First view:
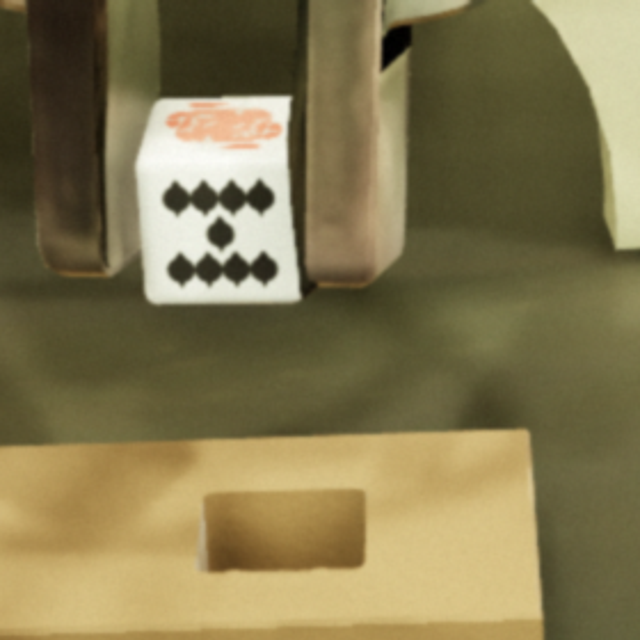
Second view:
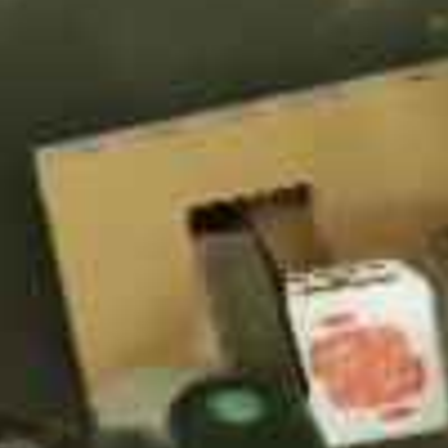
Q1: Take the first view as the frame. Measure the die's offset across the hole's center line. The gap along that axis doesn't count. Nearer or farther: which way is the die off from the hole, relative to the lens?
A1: Farther

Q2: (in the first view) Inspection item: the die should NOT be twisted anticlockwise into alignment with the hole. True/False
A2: False

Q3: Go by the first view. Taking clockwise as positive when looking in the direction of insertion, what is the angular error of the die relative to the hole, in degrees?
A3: 3°

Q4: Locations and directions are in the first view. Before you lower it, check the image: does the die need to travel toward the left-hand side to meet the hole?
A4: No

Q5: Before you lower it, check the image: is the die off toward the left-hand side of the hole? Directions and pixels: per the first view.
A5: Yes

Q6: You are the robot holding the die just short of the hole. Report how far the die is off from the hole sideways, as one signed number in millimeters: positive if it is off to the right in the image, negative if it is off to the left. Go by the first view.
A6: -3.3 mm

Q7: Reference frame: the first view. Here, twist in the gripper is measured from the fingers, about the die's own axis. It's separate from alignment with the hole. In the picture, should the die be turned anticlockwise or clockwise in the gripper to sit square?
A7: clockwise

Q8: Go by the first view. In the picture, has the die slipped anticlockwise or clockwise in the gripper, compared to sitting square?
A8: anticlockwise
